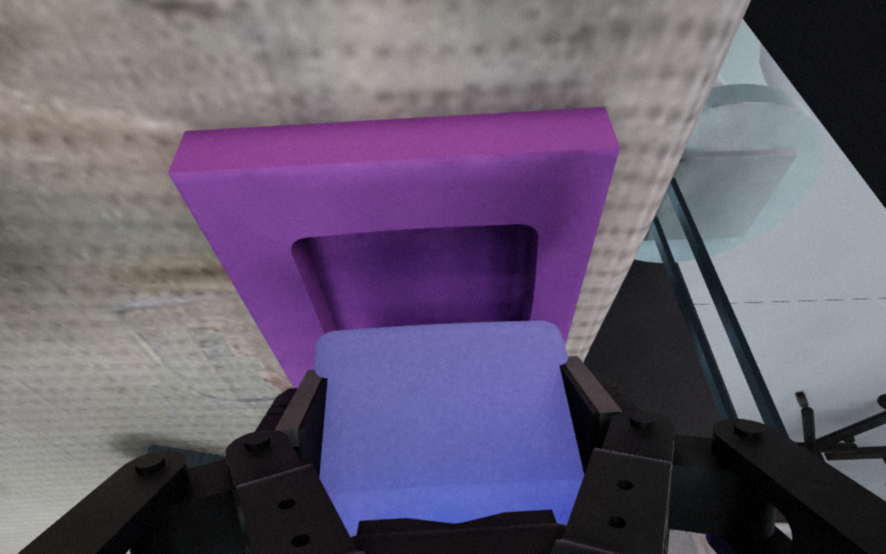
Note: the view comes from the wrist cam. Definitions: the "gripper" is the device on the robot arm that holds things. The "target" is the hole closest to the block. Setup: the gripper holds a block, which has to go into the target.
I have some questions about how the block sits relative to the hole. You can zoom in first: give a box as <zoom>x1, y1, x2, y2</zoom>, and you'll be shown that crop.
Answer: <zoom>180, 24, 710, 554</zoom>
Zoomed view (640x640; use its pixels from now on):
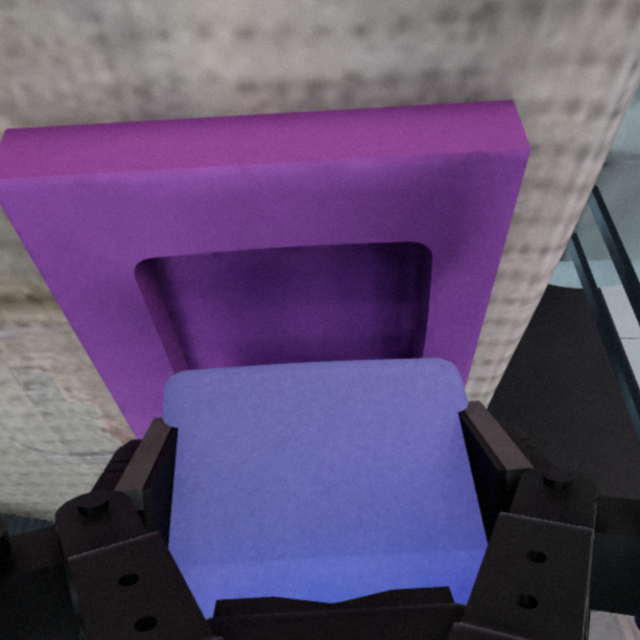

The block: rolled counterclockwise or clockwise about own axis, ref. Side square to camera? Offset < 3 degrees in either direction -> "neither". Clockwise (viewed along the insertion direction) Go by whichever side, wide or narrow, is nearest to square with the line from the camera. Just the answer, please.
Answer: neither

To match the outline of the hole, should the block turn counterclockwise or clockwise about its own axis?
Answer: Counterclockwise

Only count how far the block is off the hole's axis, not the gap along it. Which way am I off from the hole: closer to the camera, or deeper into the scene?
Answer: Deeper into the scene.

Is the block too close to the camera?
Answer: No.

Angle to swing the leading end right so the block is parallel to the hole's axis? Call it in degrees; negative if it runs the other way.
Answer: 1

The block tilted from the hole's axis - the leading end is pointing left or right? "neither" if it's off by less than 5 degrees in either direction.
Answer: neither

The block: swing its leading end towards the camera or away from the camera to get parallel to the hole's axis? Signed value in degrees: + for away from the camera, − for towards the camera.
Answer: 0
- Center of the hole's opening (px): (294,336)
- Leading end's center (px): (315,426)
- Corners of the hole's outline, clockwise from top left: (126,255), (441,238), (416,395), (188,407)
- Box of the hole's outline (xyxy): [126, 238, 441, 407]
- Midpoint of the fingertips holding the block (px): (320,450)
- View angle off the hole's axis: 55 degrees
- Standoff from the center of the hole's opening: 19.6 mm
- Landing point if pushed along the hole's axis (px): (313,365)
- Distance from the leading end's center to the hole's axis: 16.1 mm
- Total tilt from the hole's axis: 1 degree
